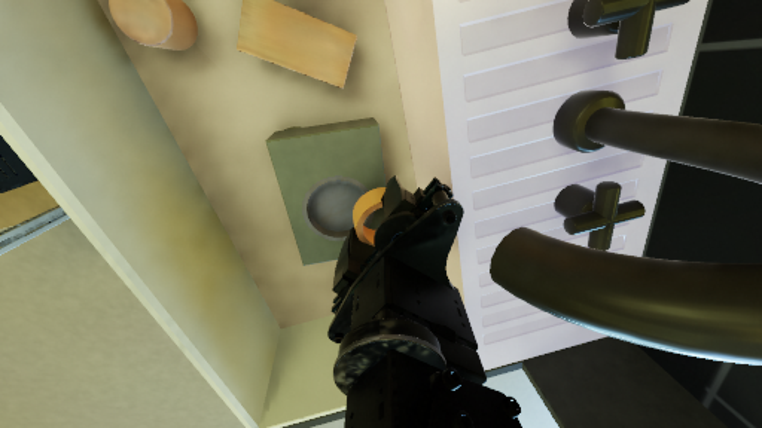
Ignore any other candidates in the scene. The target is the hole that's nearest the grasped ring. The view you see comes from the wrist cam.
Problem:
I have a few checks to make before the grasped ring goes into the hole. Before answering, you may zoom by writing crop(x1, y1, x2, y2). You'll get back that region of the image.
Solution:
crop(230, 50, 490, 310)
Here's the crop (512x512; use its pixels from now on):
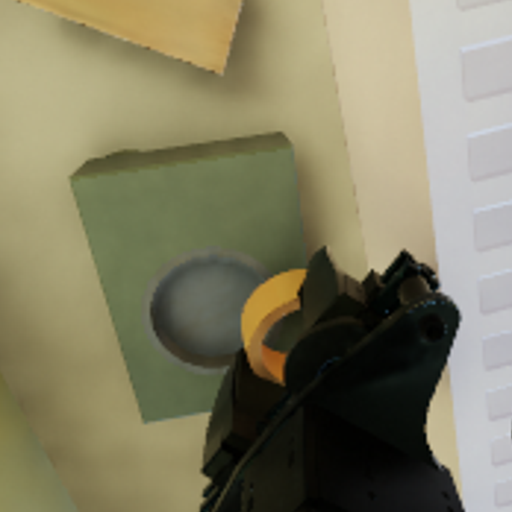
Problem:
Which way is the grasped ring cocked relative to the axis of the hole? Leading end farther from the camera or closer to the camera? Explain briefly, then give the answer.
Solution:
If it were straight, the grasped ring would be seen about 27° from end-on
It's seen about 39° from end-on
Its back end leans 39 - 27 = 12° farther from the camera, so its leading end points closer to the camera
Final answer: Closer
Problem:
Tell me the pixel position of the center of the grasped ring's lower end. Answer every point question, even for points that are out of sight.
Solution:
(298, 318)
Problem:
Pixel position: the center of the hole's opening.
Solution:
(214, 314)
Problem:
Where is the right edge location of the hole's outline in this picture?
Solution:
(275, 304)
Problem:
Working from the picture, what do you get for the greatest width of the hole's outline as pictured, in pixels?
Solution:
126
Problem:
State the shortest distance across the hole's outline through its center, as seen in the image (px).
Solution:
112
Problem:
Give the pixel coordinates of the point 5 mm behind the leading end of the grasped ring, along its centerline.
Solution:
(301, 326)
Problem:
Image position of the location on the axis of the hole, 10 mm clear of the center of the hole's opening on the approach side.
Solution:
(214, 326)
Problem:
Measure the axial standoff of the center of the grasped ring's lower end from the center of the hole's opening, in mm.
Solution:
10.1
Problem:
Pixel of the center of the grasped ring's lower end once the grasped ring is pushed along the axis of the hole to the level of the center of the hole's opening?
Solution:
(294, 306)
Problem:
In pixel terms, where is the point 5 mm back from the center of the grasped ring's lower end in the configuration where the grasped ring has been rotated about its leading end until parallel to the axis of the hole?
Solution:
(300, 324)
